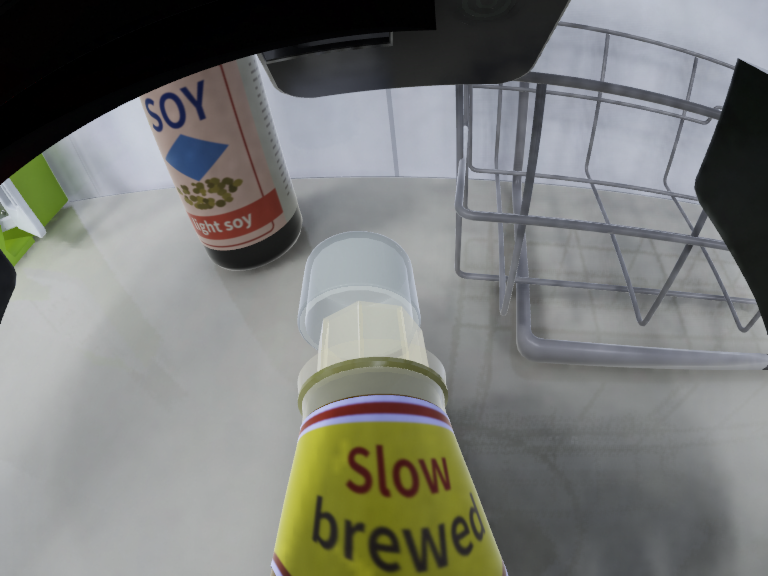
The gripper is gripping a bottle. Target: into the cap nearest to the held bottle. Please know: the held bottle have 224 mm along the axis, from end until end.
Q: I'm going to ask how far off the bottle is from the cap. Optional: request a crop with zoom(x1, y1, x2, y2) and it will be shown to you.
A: zoom(110, 106, 580, 576)
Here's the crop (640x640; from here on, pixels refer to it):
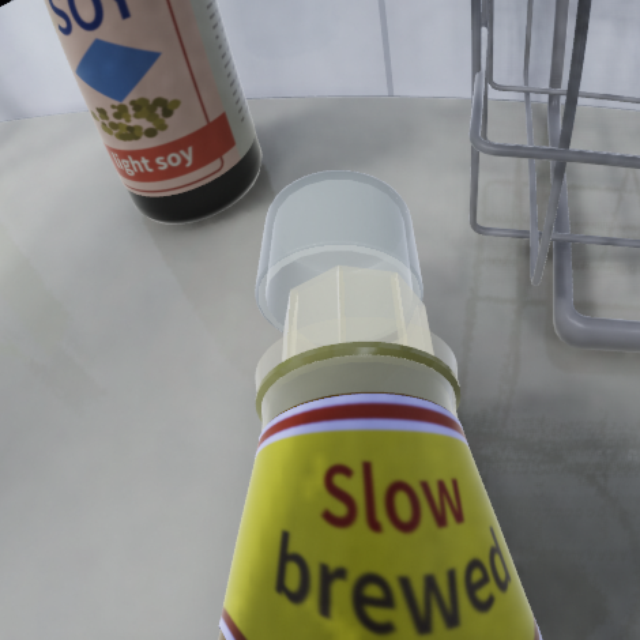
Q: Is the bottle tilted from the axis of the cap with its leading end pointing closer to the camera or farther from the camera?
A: Farther
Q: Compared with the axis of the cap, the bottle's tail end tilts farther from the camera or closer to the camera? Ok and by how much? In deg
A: Closer, 5.7 deg
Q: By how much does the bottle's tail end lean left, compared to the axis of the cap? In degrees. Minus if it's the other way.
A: -1.1
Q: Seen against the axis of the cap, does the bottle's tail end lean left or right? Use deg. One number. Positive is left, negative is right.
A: -1.1
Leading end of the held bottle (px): (353, 316)
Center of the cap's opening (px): (339, 301)
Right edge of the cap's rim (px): (413, 299)
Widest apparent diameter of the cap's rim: 146 px
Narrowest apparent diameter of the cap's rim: 90 px
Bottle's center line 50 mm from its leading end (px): (372, 594)
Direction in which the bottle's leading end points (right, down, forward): [-0.07, -0.65, 0.75]
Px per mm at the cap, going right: 5.3
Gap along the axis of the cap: 0.0036 m
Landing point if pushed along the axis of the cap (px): (352, 300)
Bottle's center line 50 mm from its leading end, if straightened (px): (365, 599)
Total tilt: 5.8 deg
